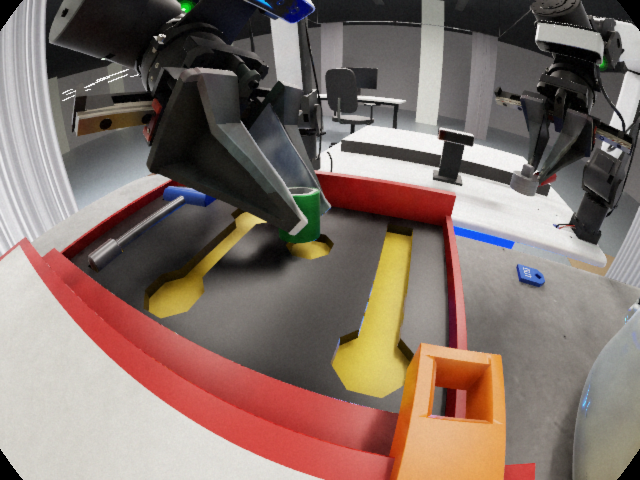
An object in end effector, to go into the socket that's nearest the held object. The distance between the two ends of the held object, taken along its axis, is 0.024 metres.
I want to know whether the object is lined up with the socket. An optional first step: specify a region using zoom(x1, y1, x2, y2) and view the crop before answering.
zoom(250, 180, 370, 300)
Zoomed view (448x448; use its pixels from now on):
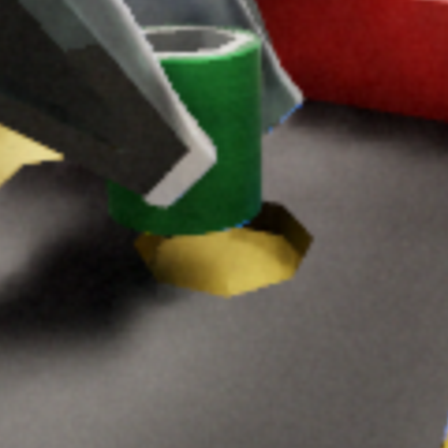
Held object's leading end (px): [185, 206]
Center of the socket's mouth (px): [224, 240]
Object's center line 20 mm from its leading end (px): [180, 69]
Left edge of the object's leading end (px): [108, 208]
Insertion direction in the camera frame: [0.00, 0.83, 0.56]
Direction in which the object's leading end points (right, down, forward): [0.00, 0.92, 0.40]
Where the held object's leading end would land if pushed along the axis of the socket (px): [186, 238]
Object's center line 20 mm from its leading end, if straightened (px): [179, 79]
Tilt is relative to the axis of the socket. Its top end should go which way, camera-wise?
Toward the camera.
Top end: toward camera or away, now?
away
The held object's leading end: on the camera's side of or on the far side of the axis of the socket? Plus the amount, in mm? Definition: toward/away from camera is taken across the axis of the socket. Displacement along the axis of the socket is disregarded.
Far side, 0.9 mm
